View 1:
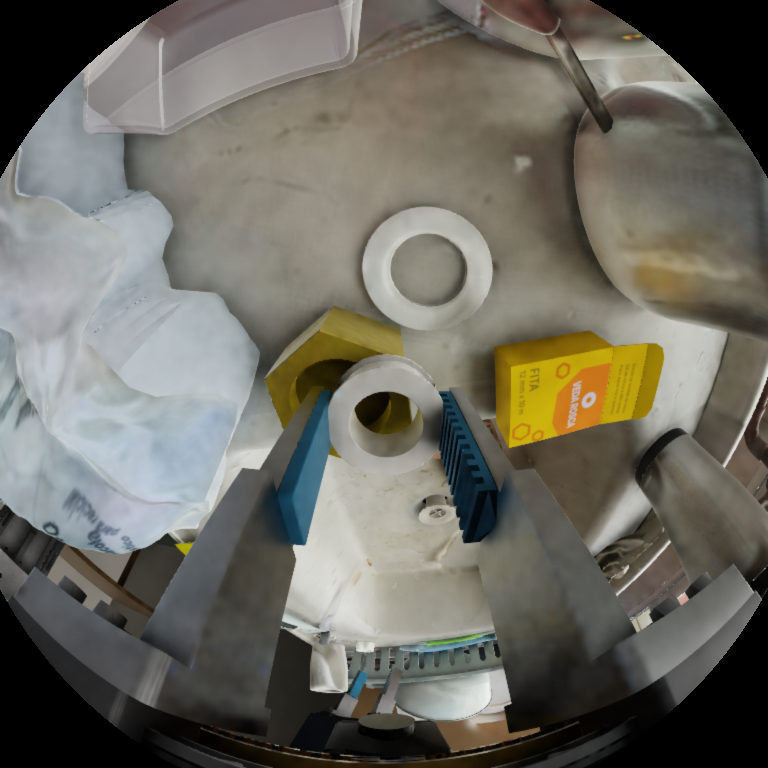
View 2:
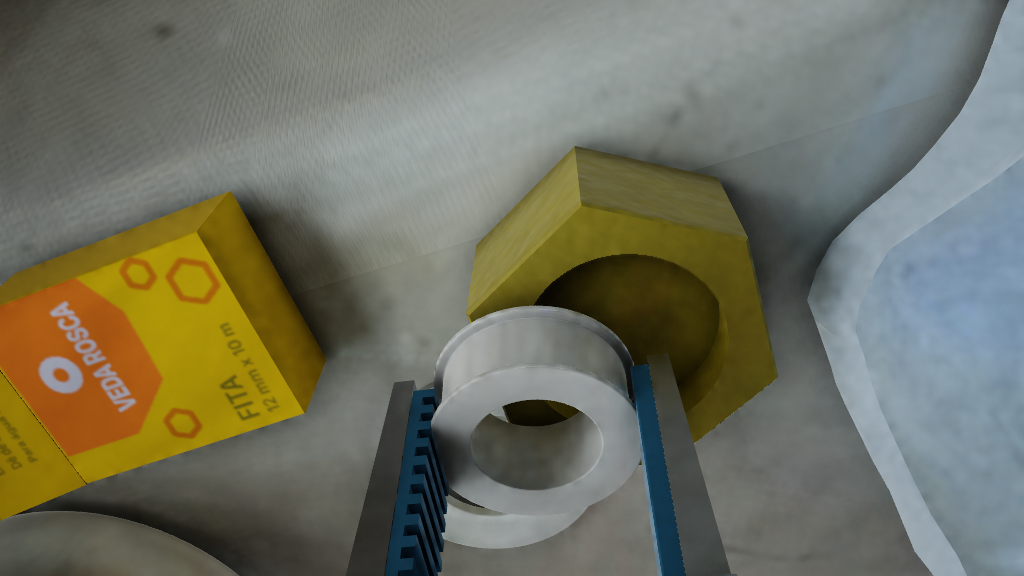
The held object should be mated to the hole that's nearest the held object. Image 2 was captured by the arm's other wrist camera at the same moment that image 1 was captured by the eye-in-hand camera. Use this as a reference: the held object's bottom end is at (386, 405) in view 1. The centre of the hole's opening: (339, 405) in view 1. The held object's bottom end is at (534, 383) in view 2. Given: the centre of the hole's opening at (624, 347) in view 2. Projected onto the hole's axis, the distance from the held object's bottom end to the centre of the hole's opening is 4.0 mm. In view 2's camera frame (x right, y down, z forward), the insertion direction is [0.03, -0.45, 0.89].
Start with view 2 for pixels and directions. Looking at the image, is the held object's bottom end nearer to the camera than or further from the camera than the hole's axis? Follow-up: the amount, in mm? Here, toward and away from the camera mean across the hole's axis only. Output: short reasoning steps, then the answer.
View 2: leading end at (534, 383), hole at (624, 347)
View 1: leading end at (386, 405), hole at (339, 405)
Let g be the gap along the axis, d the offset away from view 2's camera, and s the offset to the right in view 2
s ≈ -16.8 mm
In view 2 it looks 4.0 mm out along the axis: 0.52 g + 0.85 d + 0.08 s = 4.0
In view 1 it looks -3.6 mm out along the axis: 0.57 g - 0.8 d + 0.16 s = -3.6
Solving: g = 3.9 mm, d = 3.9 mm
So: Further, 3.9 mm
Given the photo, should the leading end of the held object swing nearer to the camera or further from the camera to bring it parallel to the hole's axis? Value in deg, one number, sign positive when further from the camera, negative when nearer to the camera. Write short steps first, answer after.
If it were straight, the held object would be seen about 33° from end-on
It's seen about 44° from end-on
Its tail end leans 44 - 33 = 11° further from the camera, so its leading end points nearer to the camera
So: 11
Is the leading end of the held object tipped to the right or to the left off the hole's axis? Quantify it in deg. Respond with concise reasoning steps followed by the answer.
Leading end at (534, 383)
10 mm back along its center line: (535, 423)
If it were straight, that would be at (534, 415)
The difference has a component of 0.6 px to the right
At about 5.79 px/mm, that's 0.6 / 5.79 = 0.1 mm
Its tail end leans asin(0.1 / 10) = 1° that way, so its leading end points to the left
So: Left, 1°
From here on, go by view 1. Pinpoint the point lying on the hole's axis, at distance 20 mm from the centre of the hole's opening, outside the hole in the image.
(331, 441)
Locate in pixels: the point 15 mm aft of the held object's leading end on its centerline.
(386, 425)
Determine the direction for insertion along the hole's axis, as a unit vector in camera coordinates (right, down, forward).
[0.00, -0.50, 0.87]
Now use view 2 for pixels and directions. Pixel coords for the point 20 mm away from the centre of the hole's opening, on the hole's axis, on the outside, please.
(634, 410)
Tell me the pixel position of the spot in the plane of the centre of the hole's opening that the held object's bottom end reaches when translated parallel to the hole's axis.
(534, 371)
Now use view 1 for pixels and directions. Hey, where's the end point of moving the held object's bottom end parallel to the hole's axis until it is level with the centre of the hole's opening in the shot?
(386, 399)
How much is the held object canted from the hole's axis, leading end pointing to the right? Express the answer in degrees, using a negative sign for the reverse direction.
1
